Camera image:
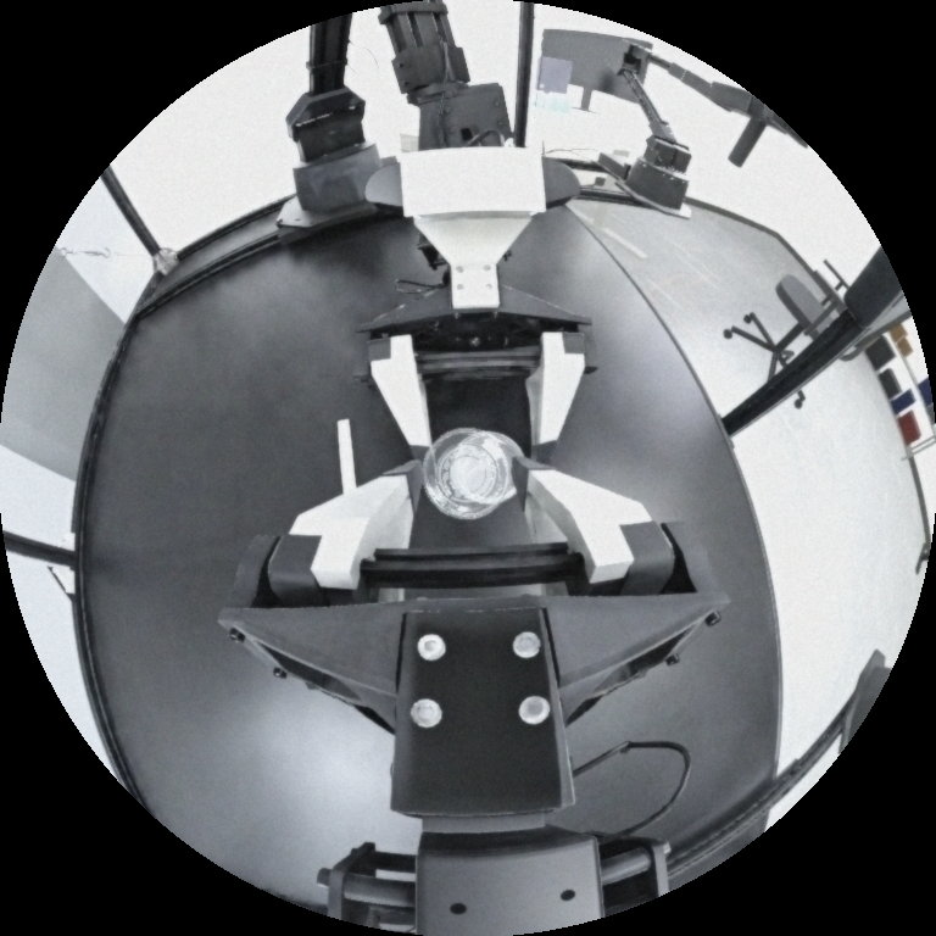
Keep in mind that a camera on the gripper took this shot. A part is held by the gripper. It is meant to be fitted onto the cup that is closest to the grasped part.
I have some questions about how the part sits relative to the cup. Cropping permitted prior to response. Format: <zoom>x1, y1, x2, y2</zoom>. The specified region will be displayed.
<zoom>330, 360, 540, 570</zoom>
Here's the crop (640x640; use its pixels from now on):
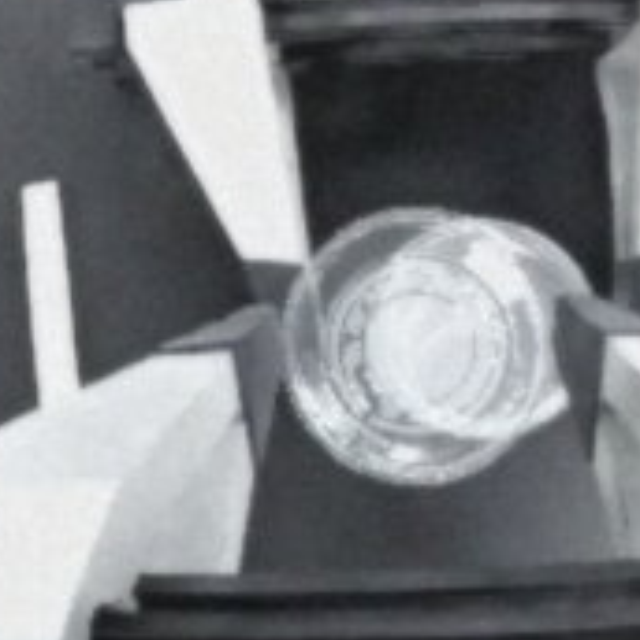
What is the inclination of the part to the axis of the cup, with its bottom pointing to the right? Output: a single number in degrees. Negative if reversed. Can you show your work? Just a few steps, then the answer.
Bottom at x=417, y=346
10 mm back along its center line: x=417, y=349
If it were straight, that would be at x=416, y=327
The difference has a component of 2.4 px to the right
At about 6.17 px/mm, that's 2.4 / 6.17 = 0.4 mm
Its top leans asin(0.4 / 10) = 2° that way, so its bottom points to the left
=> -2
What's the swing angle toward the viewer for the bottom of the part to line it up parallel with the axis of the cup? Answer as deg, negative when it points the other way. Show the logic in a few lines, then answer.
Bottom at x=417, y=346
10 mm back along its center line: x=417, y=349
If it were straight, that would be at x=416, y=327
The difference has a component of 20.7 px toward the viewer
At about 5.83 px/mm, that's 20.7 / 5.83 = 3.6 mm
Its top leans asin(3.6 / 10) = 21° that way, so its bottom points away from the viewer
=> 21
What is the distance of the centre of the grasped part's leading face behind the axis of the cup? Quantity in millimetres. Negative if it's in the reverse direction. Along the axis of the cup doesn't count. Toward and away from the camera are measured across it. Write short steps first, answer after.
Bottom at x=417, y=346, cup at x=483, y=322
Gap along the axis ≈ 13.3 mm
Pushed straight on, it lands at x=417, y=368
Its miss has a component of 50.9 px toward the viewer
Scale that way ≈ 5.08 px/mm
Offset = 50.9 / 5.08 = 10.0 mm
=> -10.0
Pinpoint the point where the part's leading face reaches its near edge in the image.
x=404, y=483
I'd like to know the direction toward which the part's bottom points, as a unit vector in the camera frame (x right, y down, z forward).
[0.00, -0.03, 1.00]
